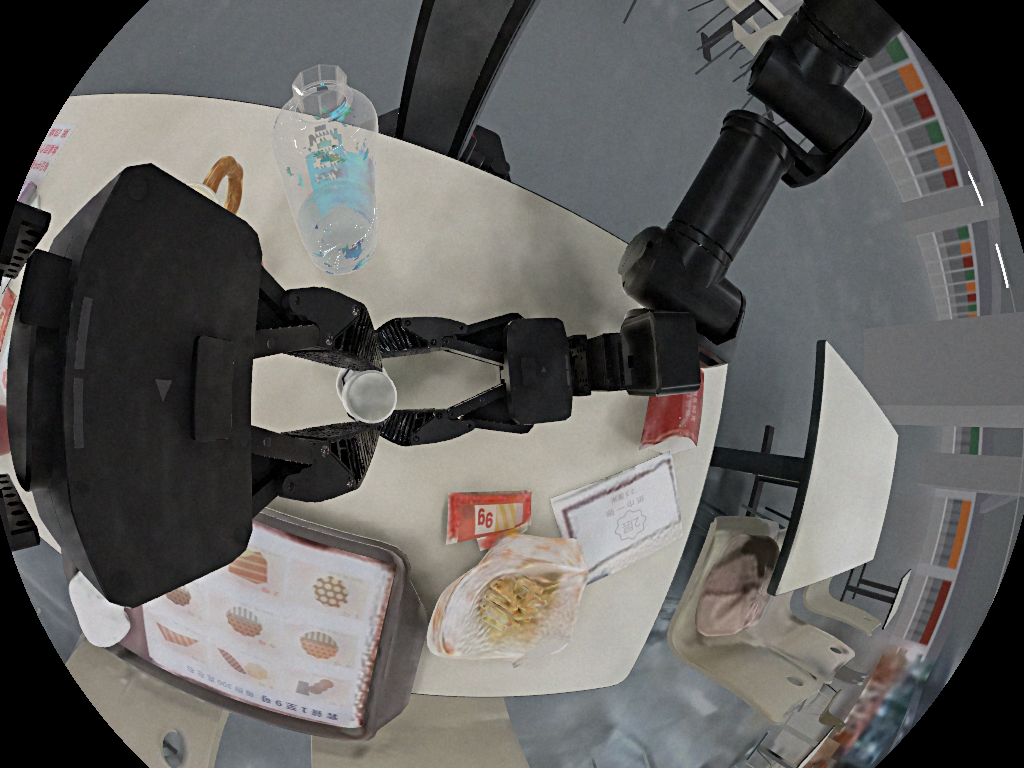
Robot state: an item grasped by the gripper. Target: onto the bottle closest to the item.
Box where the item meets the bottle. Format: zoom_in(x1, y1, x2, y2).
zoom_in(320, 340, 420, 440)
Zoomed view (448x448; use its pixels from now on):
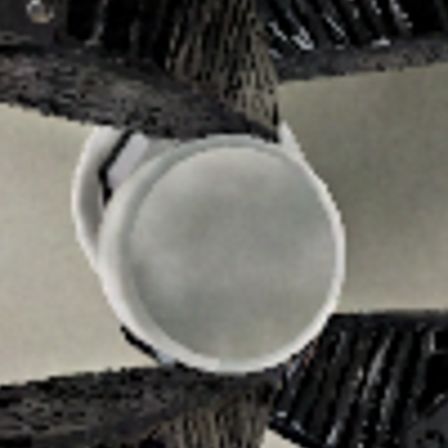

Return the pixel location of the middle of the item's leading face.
(199, 252)

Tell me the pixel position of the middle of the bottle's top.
(174, 185)

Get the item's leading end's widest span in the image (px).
213

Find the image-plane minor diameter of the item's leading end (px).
203

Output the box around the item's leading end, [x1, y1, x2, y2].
[97, 146, 300, 358]

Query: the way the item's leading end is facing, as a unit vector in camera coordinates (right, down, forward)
[-0.53, 0.03, 0.85]

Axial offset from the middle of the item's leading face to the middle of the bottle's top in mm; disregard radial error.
Unclear from nearly end-on: probably 0 to 22 mm. A side view would settle it.

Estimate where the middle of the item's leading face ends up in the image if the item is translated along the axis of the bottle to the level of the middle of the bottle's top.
(205, 253)

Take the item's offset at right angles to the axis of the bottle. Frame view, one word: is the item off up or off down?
down

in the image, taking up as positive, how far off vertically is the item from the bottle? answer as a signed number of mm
-9 mm

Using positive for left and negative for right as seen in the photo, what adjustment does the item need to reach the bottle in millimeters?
+4 mm

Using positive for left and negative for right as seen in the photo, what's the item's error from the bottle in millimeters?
-4 mm

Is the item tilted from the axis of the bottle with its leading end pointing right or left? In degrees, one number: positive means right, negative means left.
-11

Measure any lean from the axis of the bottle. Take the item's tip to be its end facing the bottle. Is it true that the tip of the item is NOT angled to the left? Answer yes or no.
no
